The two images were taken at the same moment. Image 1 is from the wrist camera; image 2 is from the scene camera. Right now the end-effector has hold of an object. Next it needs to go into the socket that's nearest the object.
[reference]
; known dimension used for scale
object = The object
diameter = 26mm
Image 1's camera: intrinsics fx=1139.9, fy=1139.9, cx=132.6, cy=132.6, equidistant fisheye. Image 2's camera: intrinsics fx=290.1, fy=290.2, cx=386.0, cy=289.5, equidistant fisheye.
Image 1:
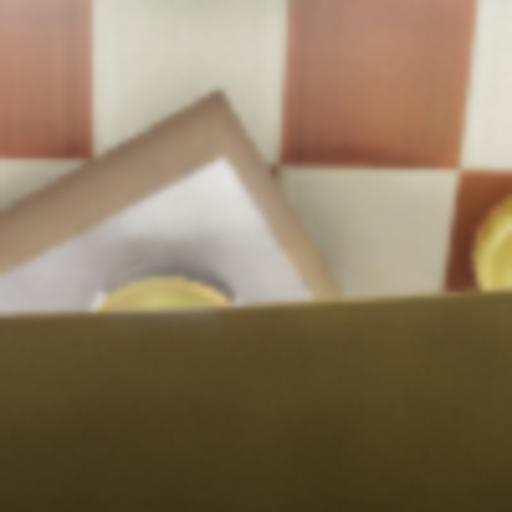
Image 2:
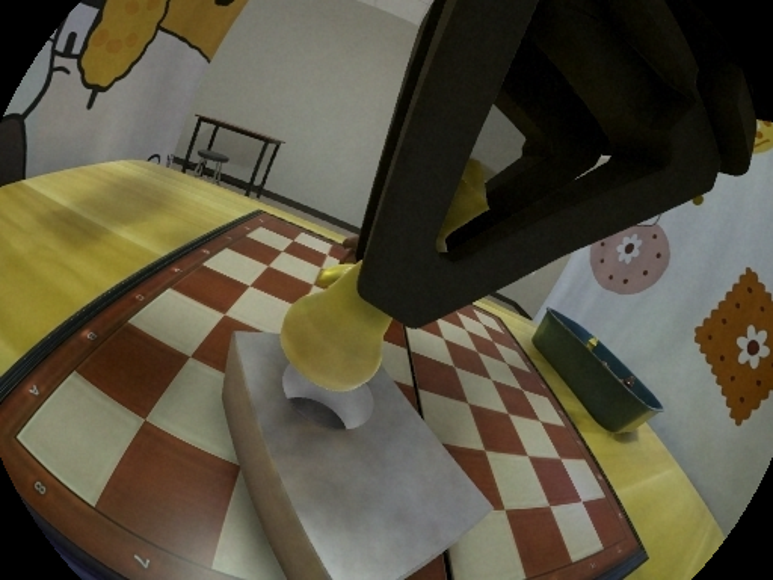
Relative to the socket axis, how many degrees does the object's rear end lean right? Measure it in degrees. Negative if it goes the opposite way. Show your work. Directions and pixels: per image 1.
Leading end at [166, 334]
10 mm back along its center line: [165, 379]
If it were straight, that would be at [164, 369]
The difference has a component of 0.8 px right
At about 6.61 px/mm, that's 0.8 / 6.61 = 0.1 mm
Its rear end leans asin(0.1 / 10) = 1° that way, so its leading end points left
Final answer: 1
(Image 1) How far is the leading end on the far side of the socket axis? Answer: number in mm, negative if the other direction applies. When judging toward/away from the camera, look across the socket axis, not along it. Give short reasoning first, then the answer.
Image 1: leading end at [166, 334], socket at [167, 329]
Image 2: leading end at [322, 352], socket at [329, 389]
Let g be the gap along the axis, d the offset away from image 1's camera, and s the offset to the right in image 1
s ≈ -0.2 mm
In image 1 it looks 0.9 mm out along the axis: 0.52 g + 0.86 d = 0.9
In image 2 it looks 7.5 mm out along the axis: 0.73 g + 0.14 d + 0.67 s = 7.5
Solving: g = 11.6 mm, d = -6.0 mm
Final answer: -6.0
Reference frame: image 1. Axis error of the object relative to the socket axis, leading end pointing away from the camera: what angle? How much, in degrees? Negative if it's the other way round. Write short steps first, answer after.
If it were straight, the object would be seen about 31° from end-on
It's seen about 43° from end-on
Its rear end leans 43 - 31 = 12° farther from the camera, so its leading end points closer to the camera
Final answer: -12
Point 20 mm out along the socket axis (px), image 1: [164, 395]
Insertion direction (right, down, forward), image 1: [0.05, -0.36, 0.93]
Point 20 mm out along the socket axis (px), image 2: [357, 335]
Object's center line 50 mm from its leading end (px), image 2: [457, 186]
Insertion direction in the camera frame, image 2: [-0.44, 0.83, 0.35]
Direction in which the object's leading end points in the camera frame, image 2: [-0.61, 0.74, 0.29]
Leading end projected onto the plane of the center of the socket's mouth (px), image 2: [309, 382]
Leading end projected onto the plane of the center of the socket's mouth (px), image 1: [168, 299]
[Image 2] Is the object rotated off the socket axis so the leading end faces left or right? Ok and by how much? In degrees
Left, 11°
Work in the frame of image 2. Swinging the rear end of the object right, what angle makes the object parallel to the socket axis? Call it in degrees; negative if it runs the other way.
-11
